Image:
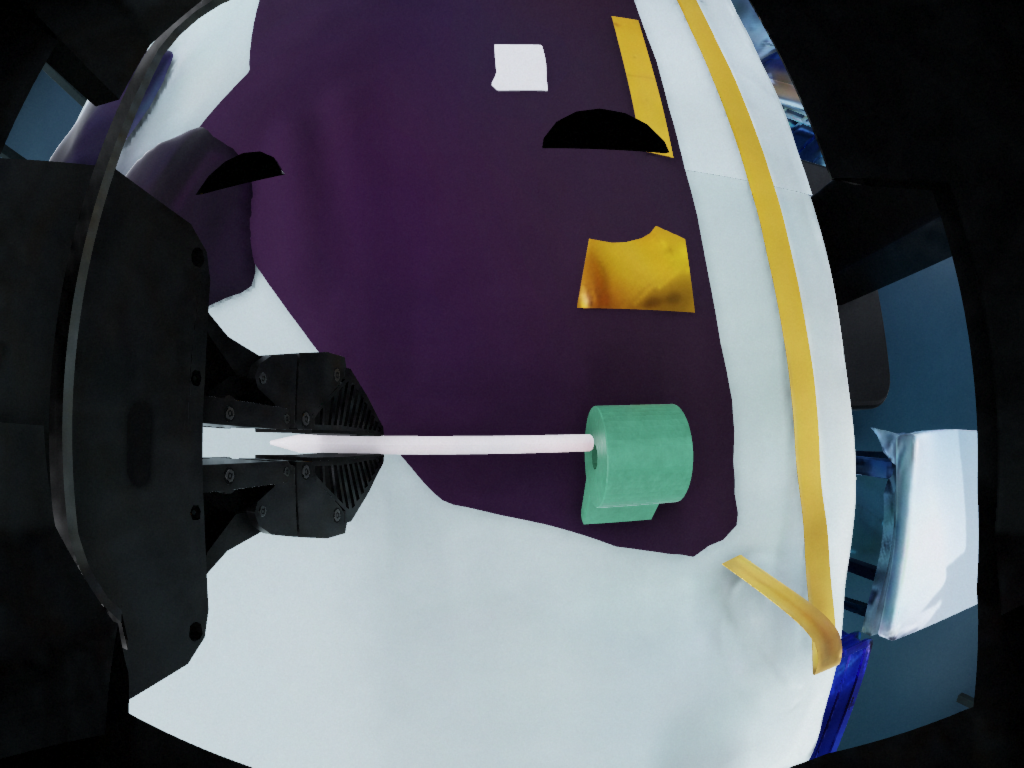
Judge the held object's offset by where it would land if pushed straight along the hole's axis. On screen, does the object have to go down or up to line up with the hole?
Down
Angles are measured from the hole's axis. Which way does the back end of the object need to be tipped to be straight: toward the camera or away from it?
The back end needs to be tipped away from the camera.
